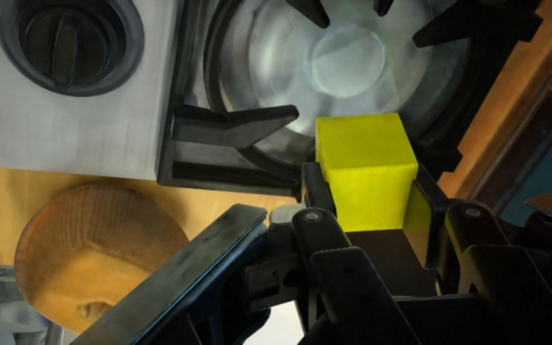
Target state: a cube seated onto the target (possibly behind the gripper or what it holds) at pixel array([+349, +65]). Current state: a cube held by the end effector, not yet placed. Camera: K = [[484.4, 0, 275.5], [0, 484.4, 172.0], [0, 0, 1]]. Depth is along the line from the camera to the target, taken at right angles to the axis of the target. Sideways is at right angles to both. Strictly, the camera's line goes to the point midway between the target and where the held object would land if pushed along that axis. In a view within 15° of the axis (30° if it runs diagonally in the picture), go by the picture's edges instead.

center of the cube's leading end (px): (354, 146)
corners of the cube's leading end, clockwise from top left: (315, 117), (397, 111), (389, 173), (315, 178)
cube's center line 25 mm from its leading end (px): (366, 192)
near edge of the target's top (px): (332, 37)
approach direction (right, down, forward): [-0.19, -0.60, 0.77]
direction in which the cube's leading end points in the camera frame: [-0.04, -0.66, 0.75]
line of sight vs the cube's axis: 39.5 degrees
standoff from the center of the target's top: 30.6 mm
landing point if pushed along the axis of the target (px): (331, 106)
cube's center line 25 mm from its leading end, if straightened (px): (378, 189)
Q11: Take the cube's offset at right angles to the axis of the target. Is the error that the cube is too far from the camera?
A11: Yes
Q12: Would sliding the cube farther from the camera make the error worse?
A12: Yes
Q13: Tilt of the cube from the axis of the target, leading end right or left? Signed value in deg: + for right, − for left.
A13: 9.2
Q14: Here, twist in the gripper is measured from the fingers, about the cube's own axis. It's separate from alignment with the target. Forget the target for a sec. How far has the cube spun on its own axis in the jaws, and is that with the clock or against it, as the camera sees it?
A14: 2.1 degrees against the clock
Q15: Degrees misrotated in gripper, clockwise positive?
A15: -2.1°
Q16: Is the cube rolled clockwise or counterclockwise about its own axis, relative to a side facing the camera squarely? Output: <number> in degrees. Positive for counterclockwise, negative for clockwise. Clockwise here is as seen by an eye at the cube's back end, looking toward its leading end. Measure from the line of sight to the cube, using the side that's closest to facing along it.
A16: -14.2
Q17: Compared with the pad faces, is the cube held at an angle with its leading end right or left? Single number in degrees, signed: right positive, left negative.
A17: -0.5
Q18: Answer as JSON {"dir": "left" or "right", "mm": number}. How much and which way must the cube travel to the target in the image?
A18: {"dir": "right", "mm": 15.0}
